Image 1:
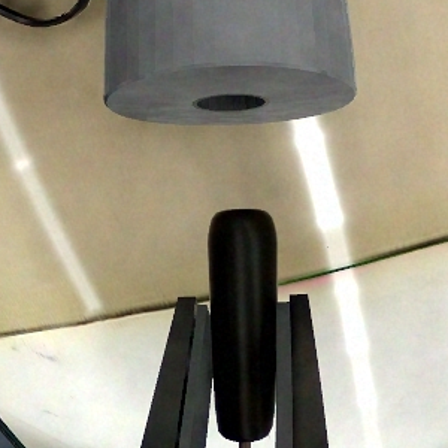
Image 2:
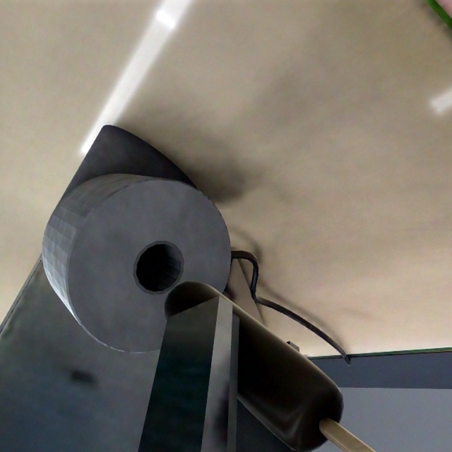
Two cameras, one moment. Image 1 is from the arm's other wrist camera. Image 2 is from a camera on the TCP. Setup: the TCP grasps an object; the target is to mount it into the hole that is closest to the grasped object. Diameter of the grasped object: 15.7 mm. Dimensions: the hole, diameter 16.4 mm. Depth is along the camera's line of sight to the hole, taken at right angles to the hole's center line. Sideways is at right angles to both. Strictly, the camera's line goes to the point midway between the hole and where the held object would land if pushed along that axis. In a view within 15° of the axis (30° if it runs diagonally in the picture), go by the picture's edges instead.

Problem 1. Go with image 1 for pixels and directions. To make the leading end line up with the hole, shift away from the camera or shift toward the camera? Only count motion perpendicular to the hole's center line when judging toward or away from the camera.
away
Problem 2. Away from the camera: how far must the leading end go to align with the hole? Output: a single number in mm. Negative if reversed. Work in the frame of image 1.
5
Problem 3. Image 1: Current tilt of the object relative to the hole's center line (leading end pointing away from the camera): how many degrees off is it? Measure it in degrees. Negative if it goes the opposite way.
4.7
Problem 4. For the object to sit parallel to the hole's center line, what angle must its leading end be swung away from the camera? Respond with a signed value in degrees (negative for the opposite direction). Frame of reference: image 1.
-4.7
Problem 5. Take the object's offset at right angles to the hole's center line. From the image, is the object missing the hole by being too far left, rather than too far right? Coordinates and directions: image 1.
No
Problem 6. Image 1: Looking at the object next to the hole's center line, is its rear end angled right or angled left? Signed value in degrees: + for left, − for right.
0.2
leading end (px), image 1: (241,210)
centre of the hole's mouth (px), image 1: (230,103)
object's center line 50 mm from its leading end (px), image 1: (245,422)
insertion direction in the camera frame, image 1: [-0.03, -1.00, -0.04]
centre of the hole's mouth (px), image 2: (159,267)
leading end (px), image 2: (183,302)
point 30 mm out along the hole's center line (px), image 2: (206,293)
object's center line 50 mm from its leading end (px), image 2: (308,410)
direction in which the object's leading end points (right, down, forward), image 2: [-0.52, -0.22, 0.83]
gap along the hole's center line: 26 mm
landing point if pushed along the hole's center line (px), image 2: (146,278)
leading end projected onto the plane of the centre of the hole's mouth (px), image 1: (237,98)
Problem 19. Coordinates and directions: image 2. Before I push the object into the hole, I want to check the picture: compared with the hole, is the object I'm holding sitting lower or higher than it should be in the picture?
lower
